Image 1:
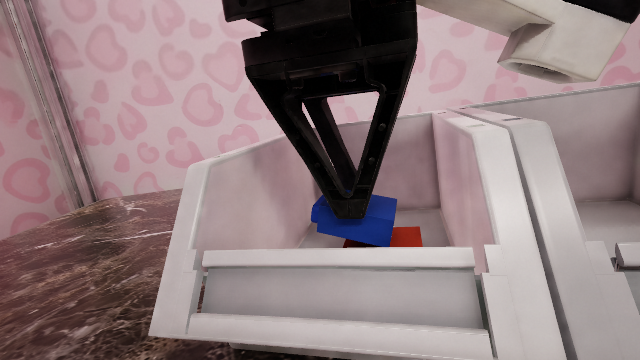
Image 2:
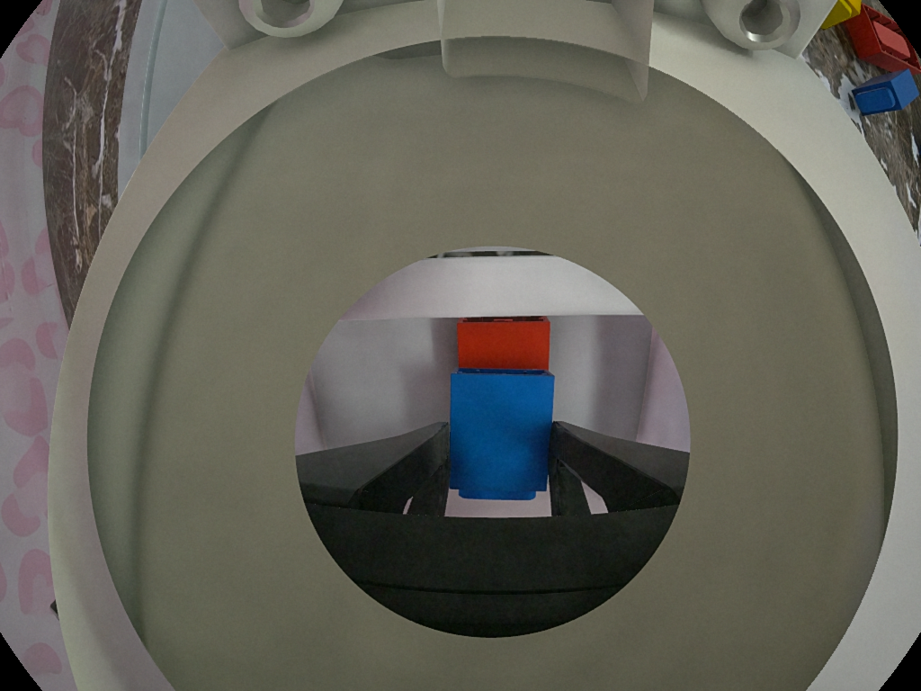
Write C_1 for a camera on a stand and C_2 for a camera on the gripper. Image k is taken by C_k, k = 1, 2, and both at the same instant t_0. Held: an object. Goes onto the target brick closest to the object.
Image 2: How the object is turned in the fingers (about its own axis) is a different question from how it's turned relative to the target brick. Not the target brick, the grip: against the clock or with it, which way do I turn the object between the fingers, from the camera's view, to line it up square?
against
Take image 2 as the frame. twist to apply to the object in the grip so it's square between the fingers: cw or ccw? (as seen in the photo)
ccw
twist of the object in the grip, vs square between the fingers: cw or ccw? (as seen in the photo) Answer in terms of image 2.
cw
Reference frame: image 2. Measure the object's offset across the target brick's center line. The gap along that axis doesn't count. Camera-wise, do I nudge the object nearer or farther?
nearer
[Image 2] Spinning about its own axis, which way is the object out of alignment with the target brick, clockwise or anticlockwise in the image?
It's out clockwise.
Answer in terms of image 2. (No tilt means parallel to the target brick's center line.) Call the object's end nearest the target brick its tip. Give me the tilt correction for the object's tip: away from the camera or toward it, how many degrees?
Toward the camera, 14°
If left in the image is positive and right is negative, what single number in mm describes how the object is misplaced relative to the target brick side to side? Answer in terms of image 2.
+2.3 mm
